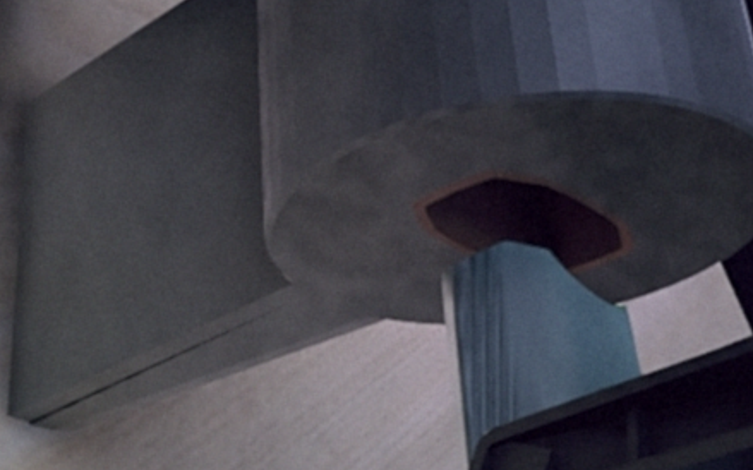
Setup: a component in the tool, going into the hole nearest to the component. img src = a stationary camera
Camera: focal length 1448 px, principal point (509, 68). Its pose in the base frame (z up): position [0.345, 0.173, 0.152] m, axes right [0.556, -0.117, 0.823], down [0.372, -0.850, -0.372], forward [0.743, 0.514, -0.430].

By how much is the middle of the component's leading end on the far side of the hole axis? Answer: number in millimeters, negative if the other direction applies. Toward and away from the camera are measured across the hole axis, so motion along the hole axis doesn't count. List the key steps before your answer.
Leading end at (540, 301), hole at (528, 228)
Gap along the axis ≈ 9.7 mm
Pushed straight in, it lands at (528, 216)
Its miss has a component of 11.8 px towards the camera
Scale that way ≈ 3.94 px/mm
Offset = 11.8 / 3.94 = 3.0 mm
Answer: -3.0
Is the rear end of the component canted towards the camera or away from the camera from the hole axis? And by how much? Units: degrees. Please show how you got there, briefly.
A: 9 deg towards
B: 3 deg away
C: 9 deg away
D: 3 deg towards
If it were straight, the component would be seen about 68° from end-on
It's seen about 59° from end-on
Its rear end leans 68 - 59 = 9° towards the camera, so its leading end points away from the camera
Answer: A
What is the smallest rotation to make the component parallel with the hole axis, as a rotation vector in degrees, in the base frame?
[5, 0, 8]
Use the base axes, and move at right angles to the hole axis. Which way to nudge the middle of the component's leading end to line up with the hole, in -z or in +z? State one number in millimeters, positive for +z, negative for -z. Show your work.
Move right ≈ -0.2 mm, along [0.50, 0.00, 0.86]
Move away from the camera ≈ 3.0 mm, along [0.86, 0.00, -0.50]
z: -0.2 × 0.86 + 3.0 × -0.5 = -1.7 mm
Answer: -1.7
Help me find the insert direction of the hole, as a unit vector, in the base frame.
[0.00, 1.00, 0.00]
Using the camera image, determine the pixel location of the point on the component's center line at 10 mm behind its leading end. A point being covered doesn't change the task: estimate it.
(553, 388)
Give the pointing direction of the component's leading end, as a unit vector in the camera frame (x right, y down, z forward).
[-0.12, -0.75, 0.65]
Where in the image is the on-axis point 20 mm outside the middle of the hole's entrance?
(552, 408)
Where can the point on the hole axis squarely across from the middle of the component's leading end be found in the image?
(539, 312)
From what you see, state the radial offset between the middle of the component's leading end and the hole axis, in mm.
3.0
